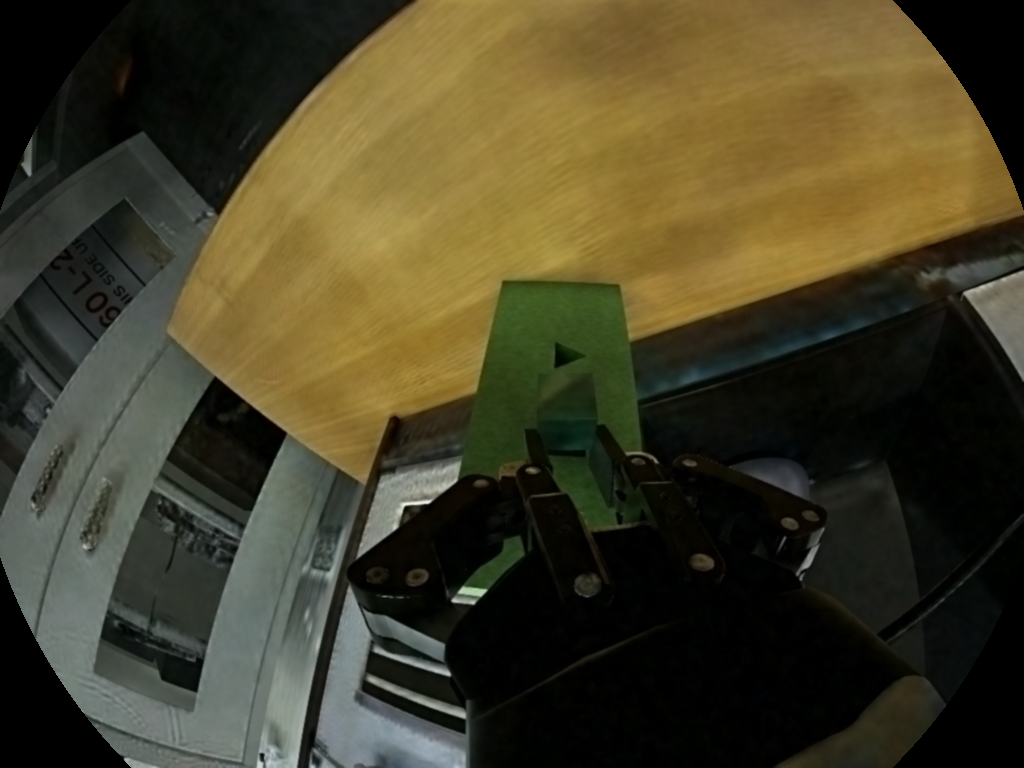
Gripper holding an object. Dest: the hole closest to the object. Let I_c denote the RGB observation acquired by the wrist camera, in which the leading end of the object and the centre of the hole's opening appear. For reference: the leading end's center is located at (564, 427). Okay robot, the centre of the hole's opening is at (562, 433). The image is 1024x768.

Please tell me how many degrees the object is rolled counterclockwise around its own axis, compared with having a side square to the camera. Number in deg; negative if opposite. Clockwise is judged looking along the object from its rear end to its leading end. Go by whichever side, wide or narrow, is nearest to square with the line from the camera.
6

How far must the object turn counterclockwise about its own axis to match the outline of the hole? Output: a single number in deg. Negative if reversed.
-4

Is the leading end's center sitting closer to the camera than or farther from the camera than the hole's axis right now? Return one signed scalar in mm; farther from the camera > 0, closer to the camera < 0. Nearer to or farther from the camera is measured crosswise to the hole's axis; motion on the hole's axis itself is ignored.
-8.6

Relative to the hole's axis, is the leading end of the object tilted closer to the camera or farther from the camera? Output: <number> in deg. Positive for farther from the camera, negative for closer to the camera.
-1
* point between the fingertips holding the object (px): (563, 446)
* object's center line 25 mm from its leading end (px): (566, 395)
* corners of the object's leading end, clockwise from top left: (537, 407), (588, 406), (591, 450), (537, 450)
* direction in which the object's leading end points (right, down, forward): [0.07, 0.65, 0.76]
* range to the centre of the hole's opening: 20.0 cm
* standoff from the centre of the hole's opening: 18.4 mm
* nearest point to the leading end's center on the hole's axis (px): (564, 413)
